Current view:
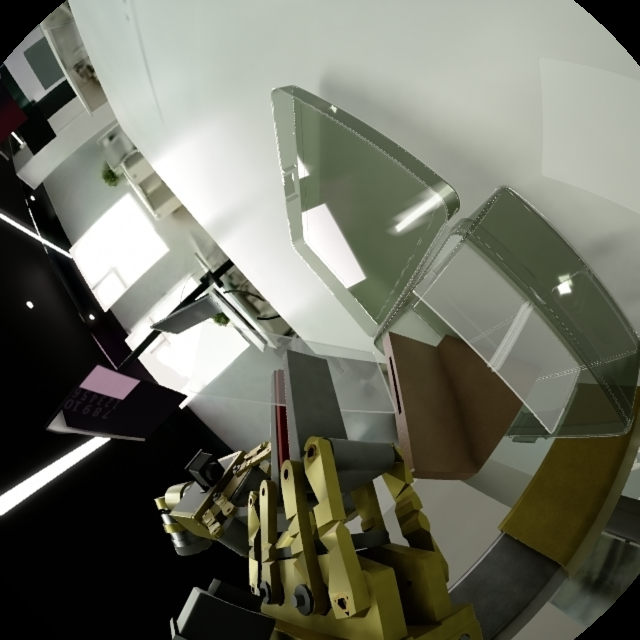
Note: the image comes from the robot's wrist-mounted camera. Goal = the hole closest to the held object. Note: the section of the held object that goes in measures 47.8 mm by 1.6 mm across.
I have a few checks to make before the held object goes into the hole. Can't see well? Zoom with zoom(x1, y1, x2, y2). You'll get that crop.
zoom(170, 170, 520, 520)
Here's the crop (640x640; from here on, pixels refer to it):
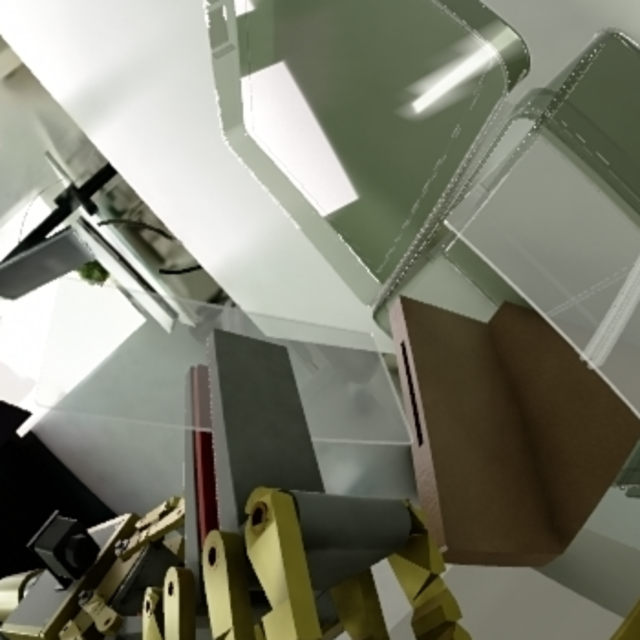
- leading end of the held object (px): (391, 384)
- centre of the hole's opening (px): (411, 388)
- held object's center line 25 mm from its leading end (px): (328, 377)
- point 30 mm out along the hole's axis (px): (333, 368)
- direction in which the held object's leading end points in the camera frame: [0.91, 0.20, 0.36]
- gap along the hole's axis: 8.8 mm
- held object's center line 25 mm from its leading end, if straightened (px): (324, 367)
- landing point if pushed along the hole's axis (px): (413, 390)
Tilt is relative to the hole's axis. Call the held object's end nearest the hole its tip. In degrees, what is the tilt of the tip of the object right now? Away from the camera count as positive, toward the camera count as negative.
+12°
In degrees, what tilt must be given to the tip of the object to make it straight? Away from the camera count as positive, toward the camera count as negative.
-12°
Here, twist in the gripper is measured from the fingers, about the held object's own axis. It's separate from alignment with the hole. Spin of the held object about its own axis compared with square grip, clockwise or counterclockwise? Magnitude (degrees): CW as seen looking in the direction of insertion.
0°
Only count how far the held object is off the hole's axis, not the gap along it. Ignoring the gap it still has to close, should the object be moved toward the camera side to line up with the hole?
No
